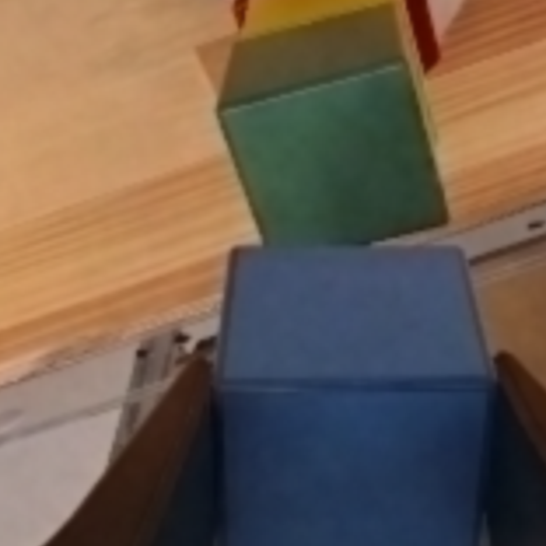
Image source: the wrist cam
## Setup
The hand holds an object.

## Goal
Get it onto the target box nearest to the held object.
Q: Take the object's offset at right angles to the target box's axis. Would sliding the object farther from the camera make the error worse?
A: Yes
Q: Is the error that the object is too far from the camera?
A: Yes
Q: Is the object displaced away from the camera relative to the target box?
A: Yes
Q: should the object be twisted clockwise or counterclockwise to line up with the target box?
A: counterclockwise
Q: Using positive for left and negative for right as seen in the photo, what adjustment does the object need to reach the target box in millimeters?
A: +1 mm
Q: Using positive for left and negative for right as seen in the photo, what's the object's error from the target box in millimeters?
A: -1 mm
